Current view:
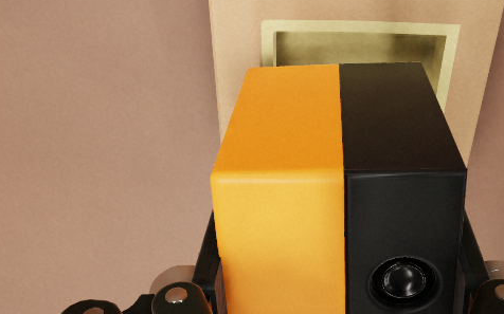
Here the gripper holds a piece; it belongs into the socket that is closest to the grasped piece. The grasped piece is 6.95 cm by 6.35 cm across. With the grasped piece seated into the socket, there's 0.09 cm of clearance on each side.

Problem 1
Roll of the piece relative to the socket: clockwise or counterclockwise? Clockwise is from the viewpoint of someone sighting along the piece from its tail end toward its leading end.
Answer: counterclockwise
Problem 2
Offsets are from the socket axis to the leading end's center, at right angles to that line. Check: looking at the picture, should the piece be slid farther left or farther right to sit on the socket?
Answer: Farther right
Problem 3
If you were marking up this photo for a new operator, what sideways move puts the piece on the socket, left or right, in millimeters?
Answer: Right, 7.7 mm
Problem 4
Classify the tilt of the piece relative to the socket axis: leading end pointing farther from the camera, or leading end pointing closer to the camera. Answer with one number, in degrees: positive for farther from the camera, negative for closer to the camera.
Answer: 11.5
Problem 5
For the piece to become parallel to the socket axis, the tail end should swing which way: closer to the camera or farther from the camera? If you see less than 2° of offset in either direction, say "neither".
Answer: farther
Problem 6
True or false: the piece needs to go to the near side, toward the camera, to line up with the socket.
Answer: True
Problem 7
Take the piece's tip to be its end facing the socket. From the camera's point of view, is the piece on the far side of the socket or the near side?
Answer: The far side
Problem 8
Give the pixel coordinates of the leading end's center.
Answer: [335, 146]
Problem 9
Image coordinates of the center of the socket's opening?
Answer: [353, 108]
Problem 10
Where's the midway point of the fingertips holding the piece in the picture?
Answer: [336, 216]
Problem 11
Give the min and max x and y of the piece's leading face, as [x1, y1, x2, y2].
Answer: [248, 60, 421, 221]
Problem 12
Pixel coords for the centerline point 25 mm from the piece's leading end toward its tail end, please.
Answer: [336, 179]
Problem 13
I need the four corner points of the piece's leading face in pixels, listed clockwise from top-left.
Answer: [248, 64], [421, 60], [414, 219], [260, 221]
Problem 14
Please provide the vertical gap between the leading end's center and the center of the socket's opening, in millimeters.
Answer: 18.9
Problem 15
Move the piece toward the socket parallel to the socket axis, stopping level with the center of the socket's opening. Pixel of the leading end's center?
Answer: [335, 117]
